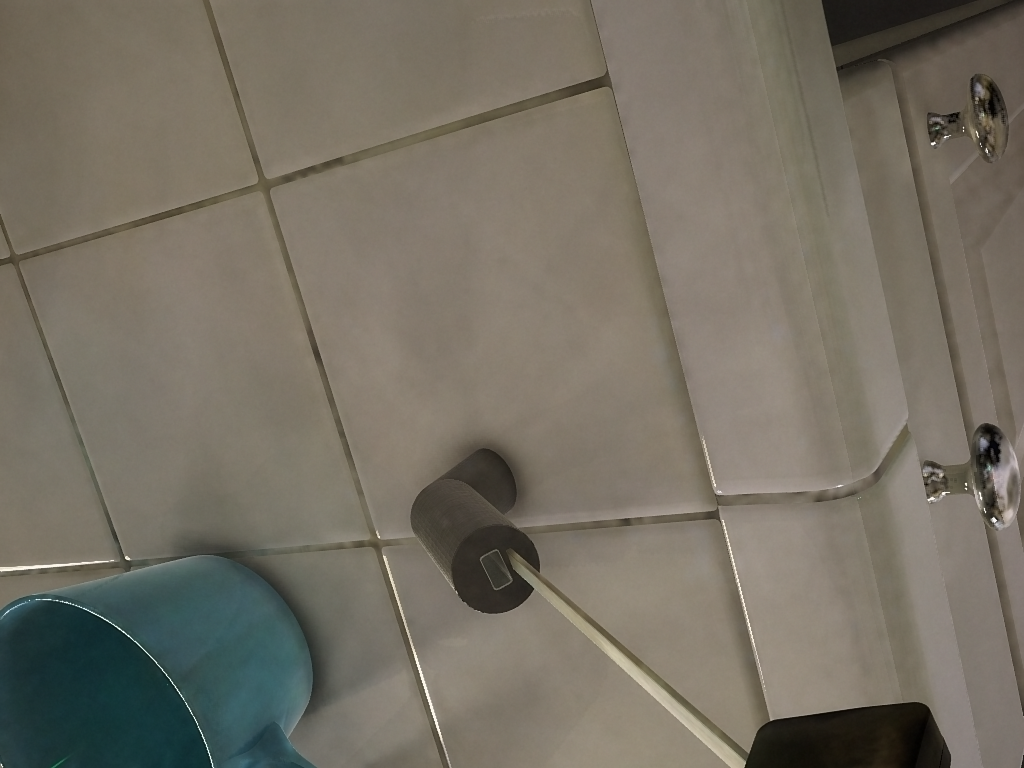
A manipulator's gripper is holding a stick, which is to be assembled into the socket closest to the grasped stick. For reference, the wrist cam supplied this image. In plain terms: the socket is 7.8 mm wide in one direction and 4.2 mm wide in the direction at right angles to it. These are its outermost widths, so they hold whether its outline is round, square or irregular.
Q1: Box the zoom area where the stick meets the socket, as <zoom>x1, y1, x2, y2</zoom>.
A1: <zoom>470, 500, 590, 620</zoom>
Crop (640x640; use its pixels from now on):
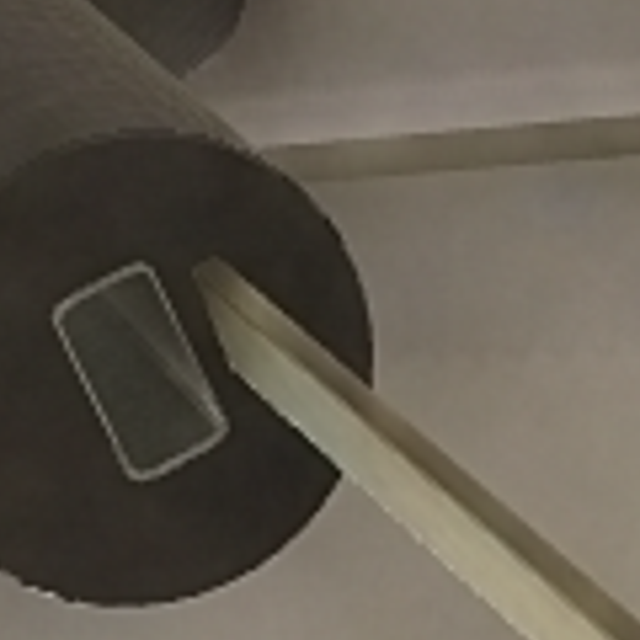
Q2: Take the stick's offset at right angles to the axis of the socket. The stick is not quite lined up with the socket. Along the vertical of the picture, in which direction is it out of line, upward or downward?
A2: Upward
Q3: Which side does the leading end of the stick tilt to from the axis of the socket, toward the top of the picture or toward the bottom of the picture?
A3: Up
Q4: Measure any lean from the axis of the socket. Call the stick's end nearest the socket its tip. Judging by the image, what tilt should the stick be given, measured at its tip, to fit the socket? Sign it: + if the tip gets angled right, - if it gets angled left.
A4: 3.6°
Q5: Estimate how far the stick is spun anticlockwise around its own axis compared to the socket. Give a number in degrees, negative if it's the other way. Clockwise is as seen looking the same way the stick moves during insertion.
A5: -3.3
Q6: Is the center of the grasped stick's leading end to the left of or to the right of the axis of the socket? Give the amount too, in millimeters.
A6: 3.2 mm right
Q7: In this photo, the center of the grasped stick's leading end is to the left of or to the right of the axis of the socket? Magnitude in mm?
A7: 3.2 mm right
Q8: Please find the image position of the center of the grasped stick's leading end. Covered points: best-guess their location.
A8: (225, 313)
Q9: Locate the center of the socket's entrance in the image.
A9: (140, 372)
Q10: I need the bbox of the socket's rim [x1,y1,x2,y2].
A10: [54, 265, 225, 478]
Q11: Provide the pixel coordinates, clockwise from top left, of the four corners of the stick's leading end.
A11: (190, 267), (218, 253), (261, 359), (232, 373)
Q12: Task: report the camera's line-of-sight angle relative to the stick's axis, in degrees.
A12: 22.5
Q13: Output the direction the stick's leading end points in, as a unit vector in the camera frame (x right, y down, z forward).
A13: [-0.29, -0.12, 0.95]
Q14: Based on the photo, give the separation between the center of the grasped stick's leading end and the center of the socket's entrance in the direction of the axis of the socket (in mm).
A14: 1.7
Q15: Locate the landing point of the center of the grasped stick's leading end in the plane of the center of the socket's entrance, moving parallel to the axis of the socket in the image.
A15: (216, 304)
